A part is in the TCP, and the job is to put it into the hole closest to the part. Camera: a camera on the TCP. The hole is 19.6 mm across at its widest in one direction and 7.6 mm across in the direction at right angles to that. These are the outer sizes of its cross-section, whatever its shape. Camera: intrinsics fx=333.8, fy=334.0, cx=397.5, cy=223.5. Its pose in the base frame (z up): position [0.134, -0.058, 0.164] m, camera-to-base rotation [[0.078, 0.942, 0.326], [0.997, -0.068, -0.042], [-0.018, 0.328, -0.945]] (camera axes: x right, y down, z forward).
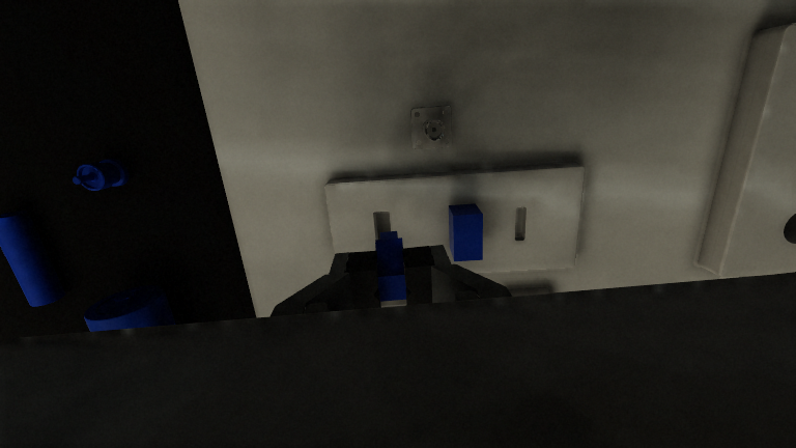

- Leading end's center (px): [390, 252]
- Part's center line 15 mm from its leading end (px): [391, 272]
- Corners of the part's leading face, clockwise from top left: [380, 232], [397, 230], [400, 271], [384, 272]
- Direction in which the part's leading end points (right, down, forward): [-0.04, -0.39, 0.92]
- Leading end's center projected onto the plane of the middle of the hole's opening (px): [392, 230]
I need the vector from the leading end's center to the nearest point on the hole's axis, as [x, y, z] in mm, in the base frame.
[0.0, -4.6, 0.0]
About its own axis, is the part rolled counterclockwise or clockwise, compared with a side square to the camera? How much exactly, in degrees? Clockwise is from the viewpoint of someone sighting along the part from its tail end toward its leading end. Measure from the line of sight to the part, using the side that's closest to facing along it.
2.3° counterclockwise
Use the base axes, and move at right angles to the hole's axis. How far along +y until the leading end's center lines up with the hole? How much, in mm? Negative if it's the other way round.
-4.6
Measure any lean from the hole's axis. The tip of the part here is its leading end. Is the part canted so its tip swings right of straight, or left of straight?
Left
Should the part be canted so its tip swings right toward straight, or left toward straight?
Right
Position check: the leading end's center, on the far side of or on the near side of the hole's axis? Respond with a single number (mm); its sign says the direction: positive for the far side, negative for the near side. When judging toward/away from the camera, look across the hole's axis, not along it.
-1.0
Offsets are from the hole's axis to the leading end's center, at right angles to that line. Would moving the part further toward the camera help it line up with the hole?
No
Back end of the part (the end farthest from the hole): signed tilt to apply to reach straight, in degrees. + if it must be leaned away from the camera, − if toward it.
-3.6°
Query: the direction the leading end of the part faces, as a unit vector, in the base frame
[-0.08, -0.06, -1.00]
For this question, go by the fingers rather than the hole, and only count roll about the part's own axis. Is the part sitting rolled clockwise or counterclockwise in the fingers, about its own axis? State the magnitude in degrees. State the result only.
0.4° counterclockwise
